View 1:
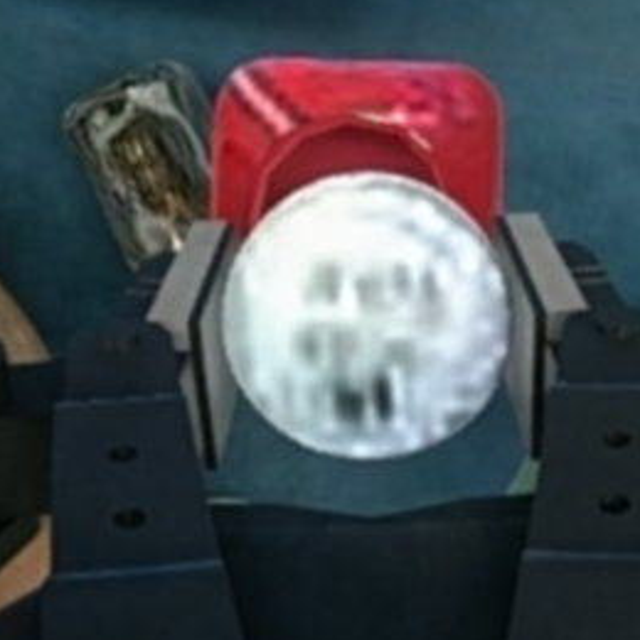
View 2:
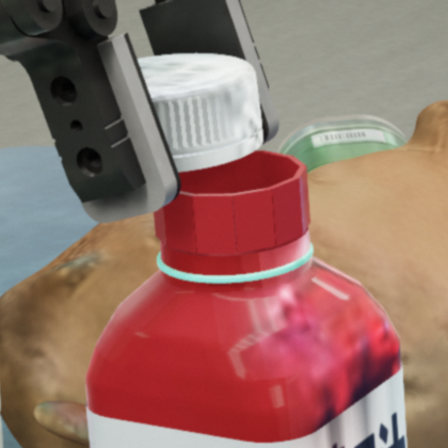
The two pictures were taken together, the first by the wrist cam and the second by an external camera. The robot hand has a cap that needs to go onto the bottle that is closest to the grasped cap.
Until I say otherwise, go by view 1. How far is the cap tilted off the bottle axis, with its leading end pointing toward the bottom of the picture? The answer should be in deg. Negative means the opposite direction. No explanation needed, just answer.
-1.2
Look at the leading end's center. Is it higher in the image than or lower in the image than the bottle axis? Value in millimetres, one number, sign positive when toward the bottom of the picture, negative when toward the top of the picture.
+12
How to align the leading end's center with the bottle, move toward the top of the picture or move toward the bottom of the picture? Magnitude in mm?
up, 12 mm
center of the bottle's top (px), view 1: (350, 221)
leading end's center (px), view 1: (368, 303)
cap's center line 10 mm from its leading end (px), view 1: (368, 317)
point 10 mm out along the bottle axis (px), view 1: (348, 227)
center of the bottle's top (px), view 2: (228, 172)
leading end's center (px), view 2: (173, 147)
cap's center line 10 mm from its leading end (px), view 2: (168, 104)
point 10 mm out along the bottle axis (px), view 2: (225, 129)
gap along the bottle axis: 6 mm
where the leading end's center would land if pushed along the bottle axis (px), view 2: (175, 171)
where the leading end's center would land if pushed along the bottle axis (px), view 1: (369, 297)
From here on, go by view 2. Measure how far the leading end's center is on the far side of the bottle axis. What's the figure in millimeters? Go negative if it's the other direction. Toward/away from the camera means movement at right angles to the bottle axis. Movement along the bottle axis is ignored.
+4
